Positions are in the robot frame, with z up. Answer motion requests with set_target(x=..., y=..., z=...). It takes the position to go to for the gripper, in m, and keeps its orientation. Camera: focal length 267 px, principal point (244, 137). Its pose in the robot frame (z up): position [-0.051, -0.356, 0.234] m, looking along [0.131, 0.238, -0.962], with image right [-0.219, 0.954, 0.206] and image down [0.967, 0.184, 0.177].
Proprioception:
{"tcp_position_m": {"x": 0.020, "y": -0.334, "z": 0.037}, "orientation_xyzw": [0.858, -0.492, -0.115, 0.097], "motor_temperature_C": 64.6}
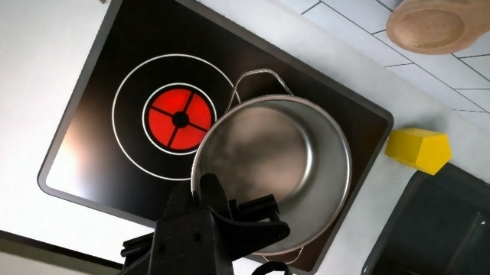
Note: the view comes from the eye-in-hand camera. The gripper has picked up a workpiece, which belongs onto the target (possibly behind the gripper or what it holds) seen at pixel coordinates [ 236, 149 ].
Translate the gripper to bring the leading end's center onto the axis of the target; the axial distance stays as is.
set_target(x=0.014, y=-0.356, z=0.037)
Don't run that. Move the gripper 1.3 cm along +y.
set_target(x=0.020, y=-0.321, z=0.037)
